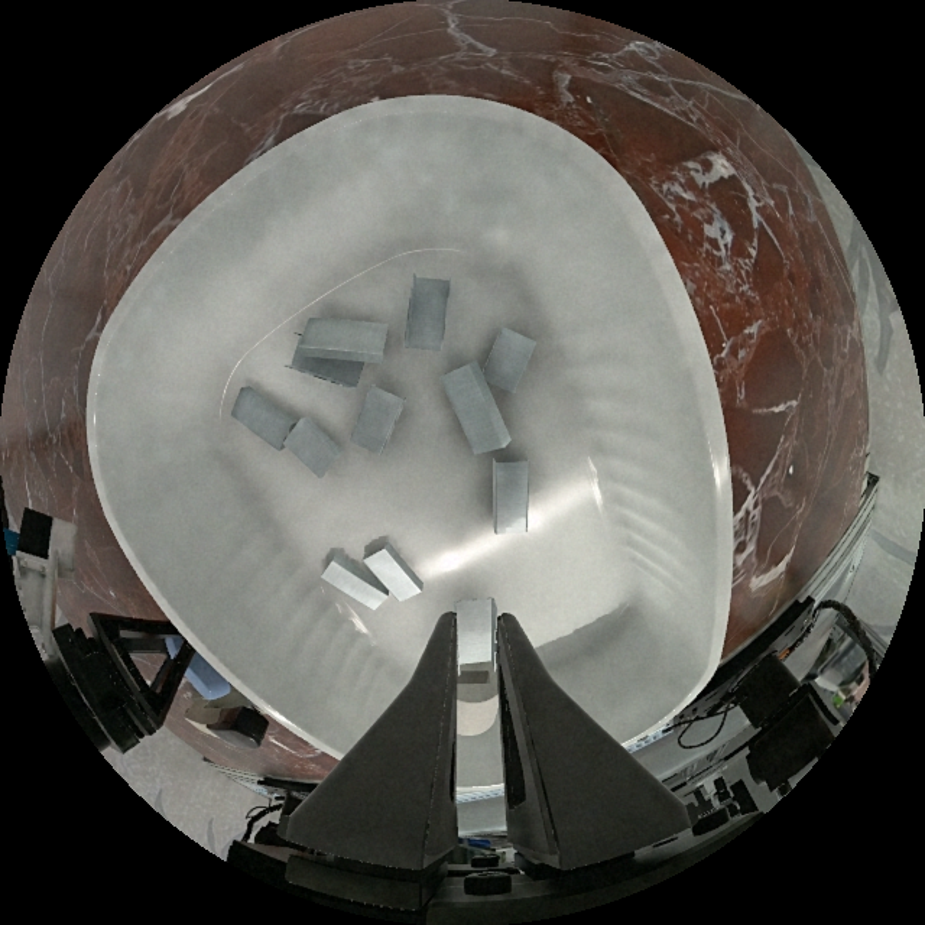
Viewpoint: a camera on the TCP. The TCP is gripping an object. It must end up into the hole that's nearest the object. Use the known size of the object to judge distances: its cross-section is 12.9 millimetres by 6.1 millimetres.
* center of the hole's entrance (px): [472, 677]
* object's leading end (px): [476, 667]
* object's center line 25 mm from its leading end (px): [474, 615]
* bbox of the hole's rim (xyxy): [455, 670, 490, 683]
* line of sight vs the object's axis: 41.9°
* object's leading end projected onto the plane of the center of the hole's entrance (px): [473, 690]
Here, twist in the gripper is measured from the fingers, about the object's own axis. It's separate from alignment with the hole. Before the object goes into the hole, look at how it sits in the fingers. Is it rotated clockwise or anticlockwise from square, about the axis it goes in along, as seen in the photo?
It's rotated anticlockwise from square.
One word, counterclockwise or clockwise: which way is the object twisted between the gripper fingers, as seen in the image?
counterclockwise
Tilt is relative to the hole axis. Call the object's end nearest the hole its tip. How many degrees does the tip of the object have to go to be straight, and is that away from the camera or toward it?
4.5°, away from the camera
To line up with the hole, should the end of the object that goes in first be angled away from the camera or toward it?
away
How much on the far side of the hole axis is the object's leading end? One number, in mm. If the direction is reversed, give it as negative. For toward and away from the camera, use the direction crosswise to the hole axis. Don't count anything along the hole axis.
-7
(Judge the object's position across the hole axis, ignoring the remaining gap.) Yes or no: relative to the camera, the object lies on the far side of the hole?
No
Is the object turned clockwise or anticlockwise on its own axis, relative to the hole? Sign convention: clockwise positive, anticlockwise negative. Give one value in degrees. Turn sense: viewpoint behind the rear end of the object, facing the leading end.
-4.1
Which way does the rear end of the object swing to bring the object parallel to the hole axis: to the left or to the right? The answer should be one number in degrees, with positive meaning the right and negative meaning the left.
5.6
